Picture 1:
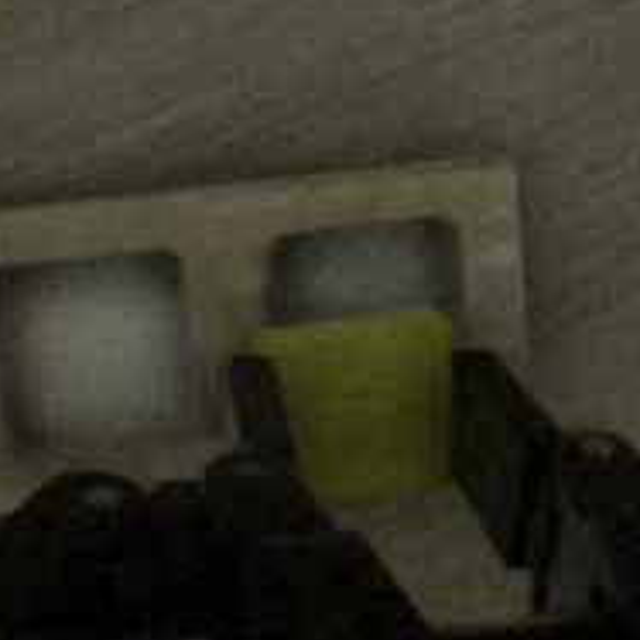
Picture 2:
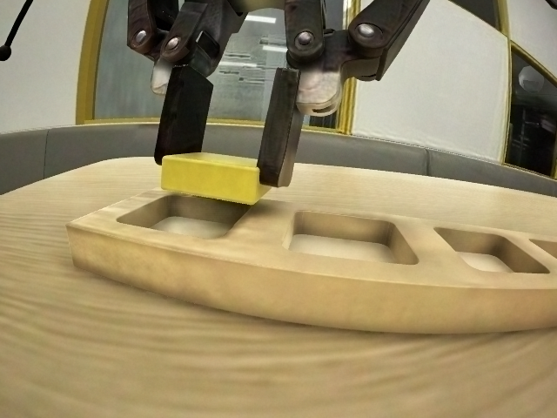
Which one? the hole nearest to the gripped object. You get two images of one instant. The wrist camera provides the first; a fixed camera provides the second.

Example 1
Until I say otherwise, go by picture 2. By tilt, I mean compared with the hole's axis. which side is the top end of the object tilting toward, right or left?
right
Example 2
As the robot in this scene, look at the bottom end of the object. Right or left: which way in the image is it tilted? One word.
left
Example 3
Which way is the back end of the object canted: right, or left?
It's canted right.
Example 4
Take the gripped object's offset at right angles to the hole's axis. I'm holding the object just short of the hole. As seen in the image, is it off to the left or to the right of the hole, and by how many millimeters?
To the right, 10.9 mm
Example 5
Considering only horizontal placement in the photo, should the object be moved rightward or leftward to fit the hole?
It should be moved leftward.
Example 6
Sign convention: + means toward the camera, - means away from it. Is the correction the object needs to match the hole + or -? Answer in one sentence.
The correction is +.
